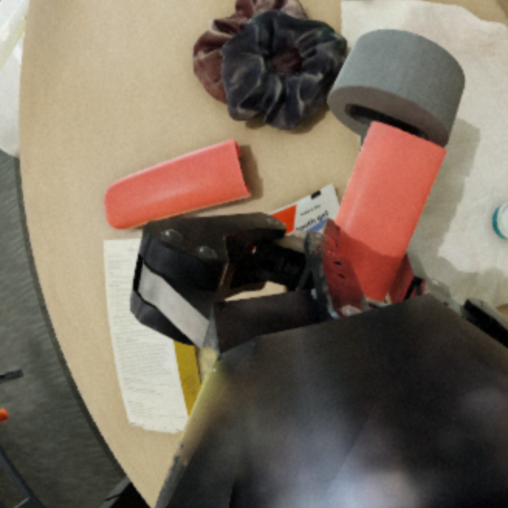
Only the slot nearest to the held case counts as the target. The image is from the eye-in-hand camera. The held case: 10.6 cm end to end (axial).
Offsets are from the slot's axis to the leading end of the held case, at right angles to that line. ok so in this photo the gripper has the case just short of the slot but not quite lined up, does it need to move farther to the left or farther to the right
farther to the left

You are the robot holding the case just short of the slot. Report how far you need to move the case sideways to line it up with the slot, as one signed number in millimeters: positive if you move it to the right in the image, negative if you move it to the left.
-13.9 mm

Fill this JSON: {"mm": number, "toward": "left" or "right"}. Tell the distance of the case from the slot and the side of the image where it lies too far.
{"mm": 13.9, "toward": "right"}

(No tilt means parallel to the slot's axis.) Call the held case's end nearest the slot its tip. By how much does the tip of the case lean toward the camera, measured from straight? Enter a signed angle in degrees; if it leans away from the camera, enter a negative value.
6°

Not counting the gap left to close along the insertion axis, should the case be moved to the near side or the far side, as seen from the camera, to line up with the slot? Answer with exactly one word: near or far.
far

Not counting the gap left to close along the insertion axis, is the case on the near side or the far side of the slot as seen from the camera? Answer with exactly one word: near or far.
near

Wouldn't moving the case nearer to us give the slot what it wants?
No
